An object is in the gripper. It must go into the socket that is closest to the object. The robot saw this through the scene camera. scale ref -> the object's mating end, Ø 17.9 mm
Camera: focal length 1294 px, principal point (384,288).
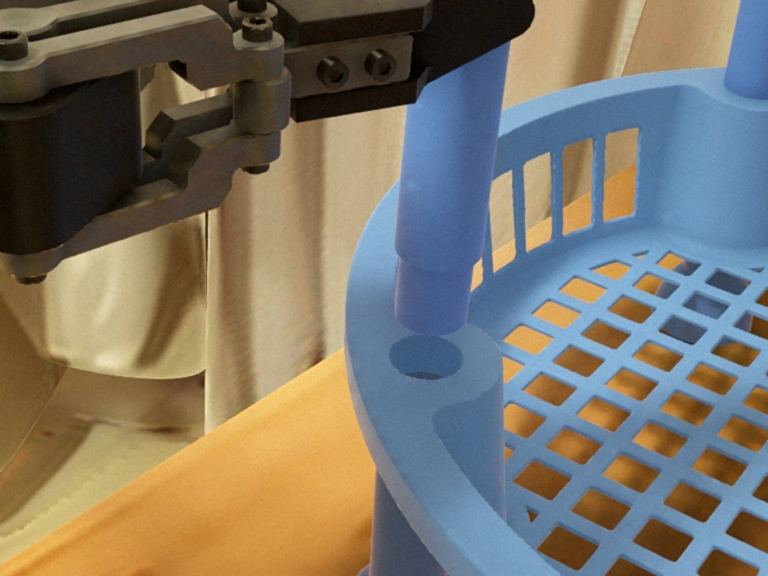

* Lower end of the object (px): (430,317)
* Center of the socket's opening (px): (426,356)
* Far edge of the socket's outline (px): (427,335)
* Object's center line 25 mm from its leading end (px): (440,230)
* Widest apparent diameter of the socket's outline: 74 px
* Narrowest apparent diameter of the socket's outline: 44 px
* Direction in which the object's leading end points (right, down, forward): [-0.07, 0.83, 0.55]
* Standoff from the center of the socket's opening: 0.0122 m
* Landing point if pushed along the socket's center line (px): (427,357)
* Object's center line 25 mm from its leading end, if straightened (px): (437,230)

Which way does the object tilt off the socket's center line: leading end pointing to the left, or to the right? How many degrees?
1° left

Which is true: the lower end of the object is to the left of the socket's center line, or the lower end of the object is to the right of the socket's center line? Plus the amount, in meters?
0.0003 m right

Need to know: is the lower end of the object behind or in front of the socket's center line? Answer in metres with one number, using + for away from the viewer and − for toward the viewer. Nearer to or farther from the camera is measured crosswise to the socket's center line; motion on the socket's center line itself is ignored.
-0.0002
